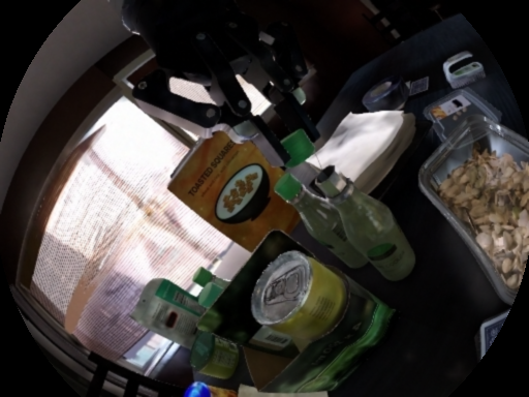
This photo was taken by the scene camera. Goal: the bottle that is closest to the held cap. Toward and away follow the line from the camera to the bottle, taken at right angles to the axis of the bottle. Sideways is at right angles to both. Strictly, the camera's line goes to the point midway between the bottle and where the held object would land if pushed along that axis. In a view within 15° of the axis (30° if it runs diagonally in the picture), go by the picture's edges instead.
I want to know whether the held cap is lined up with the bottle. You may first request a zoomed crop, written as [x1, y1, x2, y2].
[240, 110, 350, 220]
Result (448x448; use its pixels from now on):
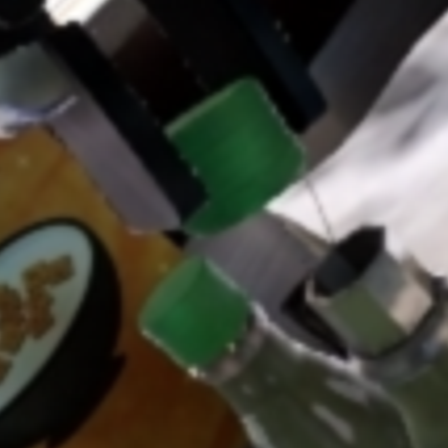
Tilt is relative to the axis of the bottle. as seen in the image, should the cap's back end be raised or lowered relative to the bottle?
it should be lowered.
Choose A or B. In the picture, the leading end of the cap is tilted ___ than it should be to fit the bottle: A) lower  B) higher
A
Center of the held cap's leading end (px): x=249, y=199
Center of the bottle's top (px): x=345, y=262
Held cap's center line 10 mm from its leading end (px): x=218, y=152
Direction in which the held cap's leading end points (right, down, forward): [0.59, 0.76, 0.27]
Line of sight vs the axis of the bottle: 65°
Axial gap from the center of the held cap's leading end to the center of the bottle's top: 21.4 mm
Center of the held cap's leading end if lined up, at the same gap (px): x=267, y=183
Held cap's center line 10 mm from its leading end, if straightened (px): x=209, y=161
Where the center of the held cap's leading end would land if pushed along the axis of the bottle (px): x=328, y=277
